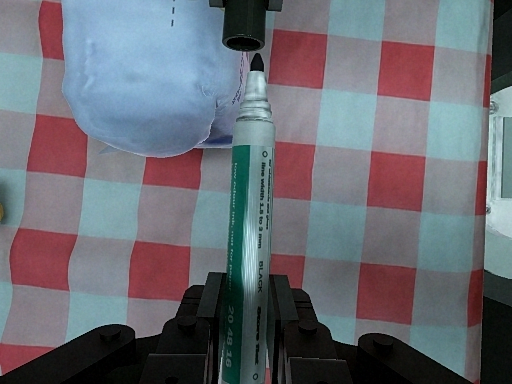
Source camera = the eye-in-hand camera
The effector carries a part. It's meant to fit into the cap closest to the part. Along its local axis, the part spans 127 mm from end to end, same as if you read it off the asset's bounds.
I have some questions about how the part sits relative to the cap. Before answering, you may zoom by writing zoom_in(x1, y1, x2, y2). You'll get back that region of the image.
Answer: zoom_in(190, 0, 310, 120)
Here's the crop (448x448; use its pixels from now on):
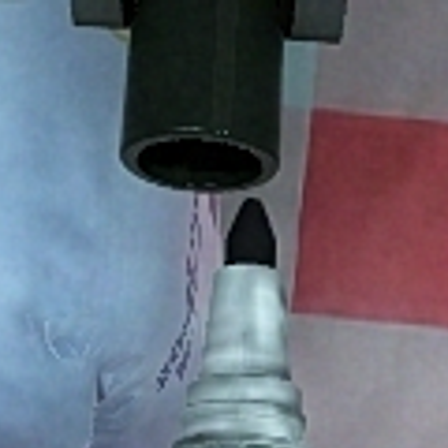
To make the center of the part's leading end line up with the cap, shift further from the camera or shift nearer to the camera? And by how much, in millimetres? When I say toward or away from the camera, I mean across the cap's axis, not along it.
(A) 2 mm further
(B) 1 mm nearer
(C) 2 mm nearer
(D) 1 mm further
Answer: A
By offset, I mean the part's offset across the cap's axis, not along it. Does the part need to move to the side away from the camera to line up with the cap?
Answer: Yes
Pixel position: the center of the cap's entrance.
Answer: (199, 164)
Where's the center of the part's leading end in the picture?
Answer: (252, 200)
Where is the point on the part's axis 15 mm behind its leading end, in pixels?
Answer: (246, 349)
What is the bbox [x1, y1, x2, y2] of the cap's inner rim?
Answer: [136, 140, 262, 187]
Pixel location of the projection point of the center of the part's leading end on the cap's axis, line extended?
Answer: (197, 204)
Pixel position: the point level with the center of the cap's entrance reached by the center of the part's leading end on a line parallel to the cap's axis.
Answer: (255, 160)
